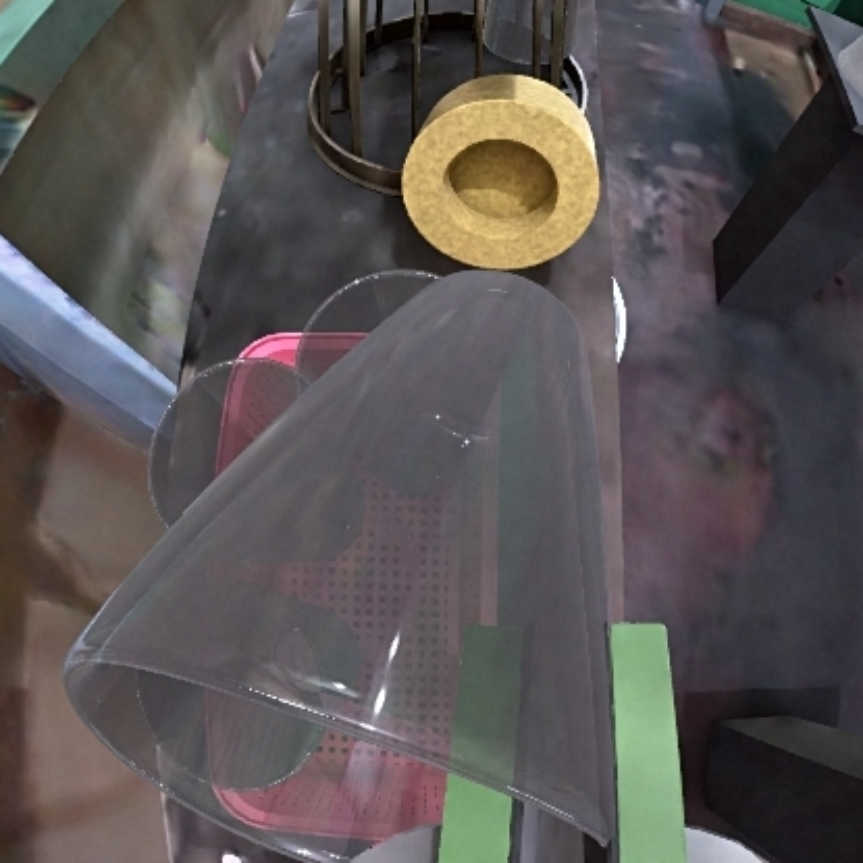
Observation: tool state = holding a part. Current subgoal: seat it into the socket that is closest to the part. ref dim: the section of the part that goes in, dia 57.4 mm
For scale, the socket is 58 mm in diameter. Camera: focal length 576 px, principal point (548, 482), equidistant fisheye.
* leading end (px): (489, 361)
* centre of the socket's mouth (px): (499, 191)
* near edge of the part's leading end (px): (507, 270)
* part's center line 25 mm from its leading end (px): (469, 409)
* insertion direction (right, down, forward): [0.01, -0.83, 0.56]
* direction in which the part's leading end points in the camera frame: [0.10, -0.62, 0.78]
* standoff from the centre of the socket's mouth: 150.9 mm
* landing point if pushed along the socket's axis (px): (517, 146)
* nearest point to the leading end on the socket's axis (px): (464, 421)
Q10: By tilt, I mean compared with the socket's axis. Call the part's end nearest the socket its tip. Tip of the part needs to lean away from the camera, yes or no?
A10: No
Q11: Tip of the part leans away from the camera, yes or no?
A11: Yes
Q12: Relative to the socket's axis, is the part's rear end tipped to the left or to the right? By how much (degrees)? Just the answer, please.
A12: 8° left
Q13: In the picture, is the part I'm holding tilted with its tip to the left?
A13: No
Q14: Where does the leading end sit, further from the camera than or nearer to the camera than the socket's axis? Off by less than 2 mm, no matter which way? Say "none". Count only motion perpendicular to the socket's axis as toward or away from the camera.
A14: nearer
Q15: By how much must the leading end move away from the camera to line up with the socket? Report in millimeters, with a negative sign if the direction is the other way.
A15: 26.2
